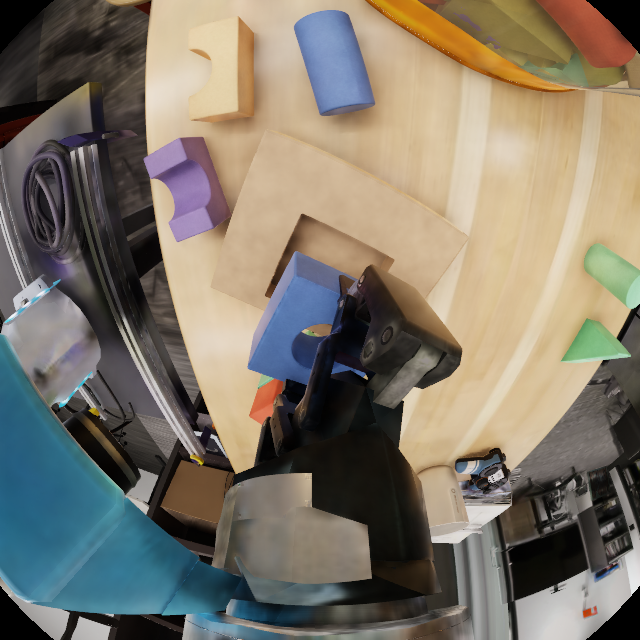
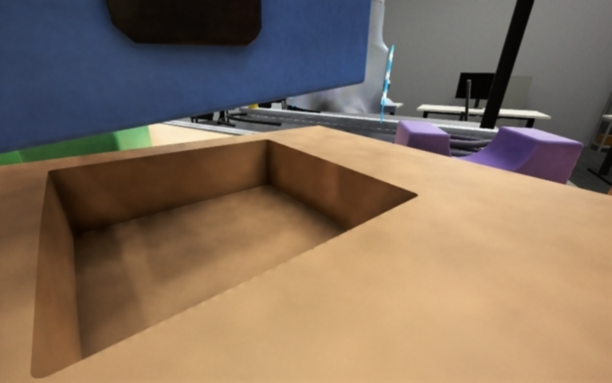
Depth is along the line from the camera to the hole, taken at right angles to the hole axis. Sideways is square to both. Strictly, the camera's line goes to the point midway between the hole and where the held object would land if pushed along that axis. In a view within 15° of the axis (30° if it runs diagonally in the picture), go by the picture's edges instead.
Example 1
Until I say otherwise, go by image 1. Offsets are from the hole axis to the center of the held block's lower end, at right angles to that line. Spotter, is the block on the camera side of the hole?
No
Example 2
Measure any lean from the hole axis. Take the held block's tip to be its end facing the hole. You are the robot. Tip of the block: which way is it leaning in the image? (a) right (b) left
b
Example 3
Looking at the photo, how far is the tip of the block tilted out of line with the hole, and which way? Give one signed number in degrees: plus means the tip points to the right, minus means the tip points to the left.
-8°
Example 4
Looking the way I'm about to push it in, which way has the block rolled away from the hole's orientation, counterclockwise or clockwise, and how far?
Clockwise, 3°.
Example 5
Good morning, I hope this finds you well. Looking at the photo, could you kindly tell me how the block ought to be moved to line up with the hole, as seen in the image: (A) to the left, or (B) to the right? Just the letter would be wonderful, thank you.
B
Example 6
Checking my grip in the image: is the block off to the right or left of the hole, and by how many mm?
Left, 1.1 mm
